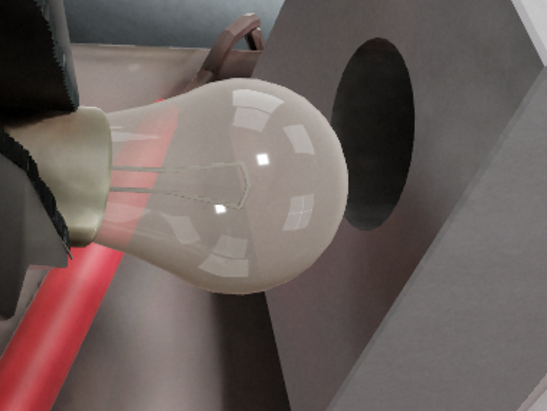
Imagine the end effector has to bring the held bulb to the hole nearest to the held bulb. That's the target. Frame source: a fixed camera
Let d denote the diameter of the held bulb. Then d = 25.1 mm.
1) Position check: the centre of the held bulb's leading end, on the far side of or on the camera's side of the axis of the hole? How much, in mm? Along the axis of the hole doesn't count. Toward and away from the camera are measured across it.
8 mm to the camera's side
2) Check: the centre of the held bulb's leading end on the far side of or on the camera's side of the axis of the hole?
Camera's side
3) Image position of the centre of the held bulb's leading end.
[338, 190]
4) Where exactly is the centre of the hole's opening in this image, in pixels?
[368, 133]
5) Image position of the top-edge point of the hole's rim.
[375, 37]
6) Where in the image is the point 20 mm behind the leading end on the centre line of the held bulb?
[178, 181]
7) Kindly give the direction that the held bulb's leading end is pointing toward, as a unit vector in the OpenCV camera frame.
[0.86, 0.12, 0.50]
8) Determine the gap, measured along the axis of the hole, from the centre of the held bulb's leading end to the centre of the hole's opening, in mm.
8
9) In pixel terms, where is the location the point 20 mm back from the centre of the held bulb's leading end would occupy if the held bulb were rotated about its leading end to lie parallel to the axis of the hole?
[179, 183]
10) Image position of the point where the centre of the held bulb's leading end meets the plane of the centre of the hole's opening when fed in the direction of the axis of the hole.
[393, 192]
